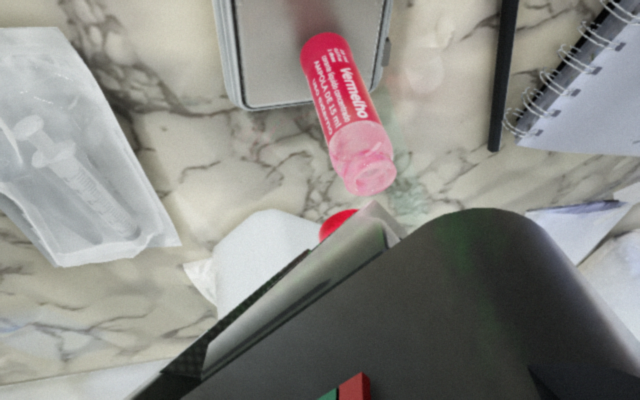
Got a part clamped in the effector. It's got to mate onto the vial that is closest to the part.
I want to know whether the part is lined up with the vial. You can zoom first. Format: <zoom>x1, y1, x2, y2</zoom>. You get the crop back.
<zoom>230, 100, 450, 320</zoom>
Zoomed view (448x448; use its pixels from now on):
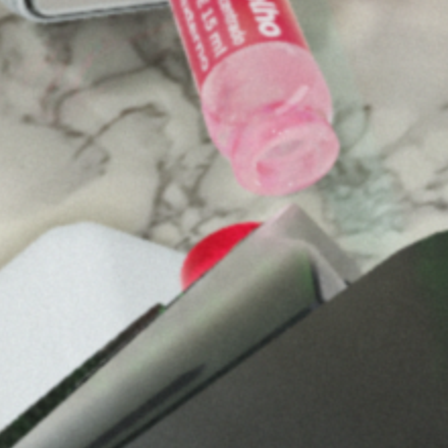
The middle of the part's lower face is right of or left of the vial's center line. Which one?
Left
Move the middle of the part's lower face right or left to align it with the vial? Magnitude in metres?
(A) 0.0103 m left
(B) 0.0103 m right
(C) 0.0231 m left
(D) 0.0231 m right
B
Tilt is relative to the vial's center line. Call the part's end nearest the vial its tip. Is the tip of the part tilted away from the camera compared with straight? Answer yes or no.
yes
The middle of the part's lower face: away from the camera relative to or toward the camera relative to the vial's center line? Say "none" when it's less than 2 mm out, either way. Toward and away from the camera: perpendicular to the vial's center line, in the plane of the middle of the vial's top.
Toward
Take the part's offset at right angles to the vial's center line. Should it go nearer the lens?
No
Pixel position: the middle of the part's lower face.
[242, 270]
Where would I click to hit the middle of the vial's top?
[288, 164]
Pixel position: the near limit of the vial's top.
[278, 131]
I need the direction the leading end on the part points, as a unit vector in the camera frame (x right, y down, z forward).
[-0.15, -0.62, 0.77]
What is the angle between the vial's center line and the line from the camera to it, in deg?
54°
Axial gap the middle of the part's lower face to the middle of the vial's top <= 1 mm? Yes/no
No
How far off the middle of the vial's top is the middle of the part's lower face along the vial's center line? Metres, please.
0.0195 m
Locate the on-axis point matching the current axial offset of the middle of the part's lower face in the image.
[330, 276]
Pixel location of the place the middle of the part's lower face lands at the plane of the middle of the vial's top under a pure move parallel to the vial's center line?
[206, 152]
